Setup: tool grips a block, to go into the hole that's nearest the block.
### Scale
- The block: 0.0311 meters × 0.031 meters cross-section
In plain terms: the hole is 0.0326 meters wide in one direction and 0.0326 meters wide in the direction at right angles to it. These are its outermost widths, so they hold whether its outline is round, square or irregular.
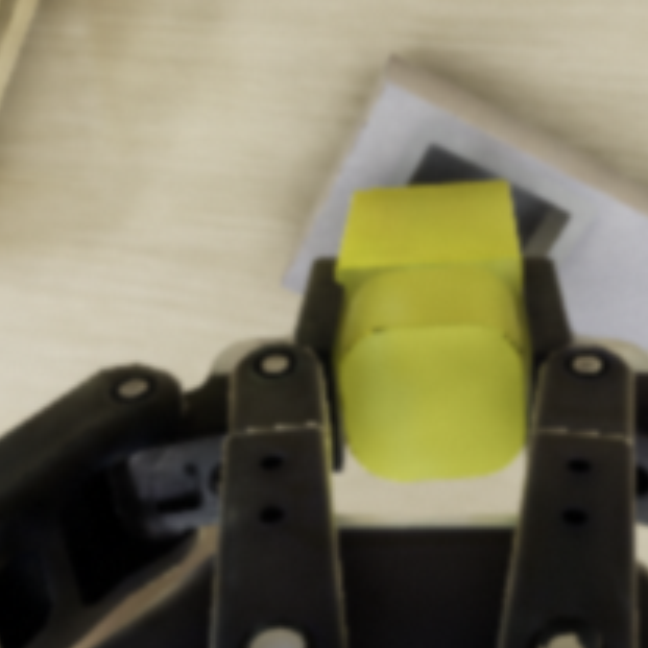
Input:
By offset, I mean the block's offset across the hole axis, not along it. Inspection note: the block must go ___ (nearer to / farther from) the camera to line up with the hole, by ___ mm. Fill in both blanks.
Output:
Nearer to, 1.9 mm
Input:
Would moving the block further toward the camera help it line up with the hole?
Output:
Yes
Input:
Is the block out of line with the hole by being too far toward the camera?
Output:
No
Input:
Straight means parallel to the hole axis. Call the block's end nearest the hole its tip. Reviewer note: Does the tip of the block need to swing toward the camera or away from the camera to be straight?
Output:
The tip needs to swing 2° toward the camera.
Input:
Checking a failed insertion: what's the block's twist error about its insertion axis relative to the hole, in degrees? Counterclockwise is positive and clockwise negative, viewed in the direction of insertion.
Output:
32°
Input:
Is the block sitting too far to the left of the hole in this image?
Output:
Yes
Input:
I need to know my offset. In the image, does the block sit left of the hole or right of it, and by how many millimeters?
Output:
Left of it, 5.8 mm
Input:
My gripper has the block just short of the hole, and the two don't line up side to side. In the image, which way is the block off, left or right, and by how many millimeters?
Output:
Left, 5.8 mm
